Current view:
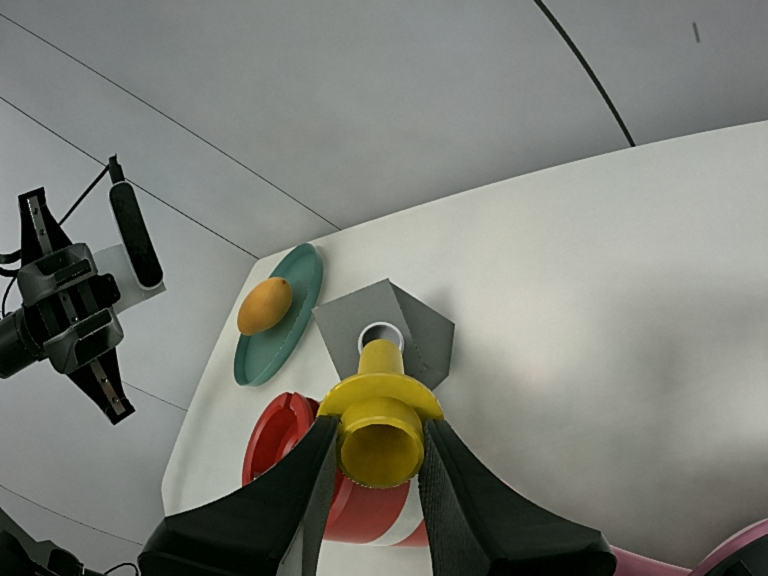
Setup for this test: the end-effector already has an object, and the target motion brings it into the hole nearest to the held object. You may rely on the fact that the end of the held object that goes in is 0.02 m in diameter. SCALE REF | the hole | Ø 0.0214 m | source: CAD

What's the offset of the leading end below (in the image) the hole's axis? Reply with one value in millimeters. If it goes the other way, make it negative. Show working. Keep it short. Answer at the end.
Leading end at x=381, y=358, hole at x=381, y=344
Gap along the axis ≈ 17.0 mm
Pushed straight in, it lands at x=381, y=353
Its miss has a component of 8.3 px down in the image
Scale that way ≈ 1.89 px/mm
Offset = 8.3 / 1.89 = 4.4 mm
=> 4.4

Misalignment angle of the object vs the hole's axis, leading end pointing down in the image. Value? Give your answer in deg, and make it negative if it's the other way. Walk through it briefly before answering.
Leading end at x=381, y=358
50 mm back along its center line: x=380, y=409
If it were straight, that would be at x=380, y=380
The difference has a component of 29.8 px down in the image
At about 2.71 px/mm, that's 29.8 / 2.71 = 11.0 mm
Its tail end leans asin(11.0 / 50) = 13° that way, so its leading end points up in the image
=> -13
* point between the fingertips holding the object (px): x=381, y=440
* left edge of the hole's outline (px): x=360, y=344
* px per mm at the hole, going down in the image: 1.9
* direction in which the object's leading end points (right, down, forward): [0.00, -0.19, 0.98]
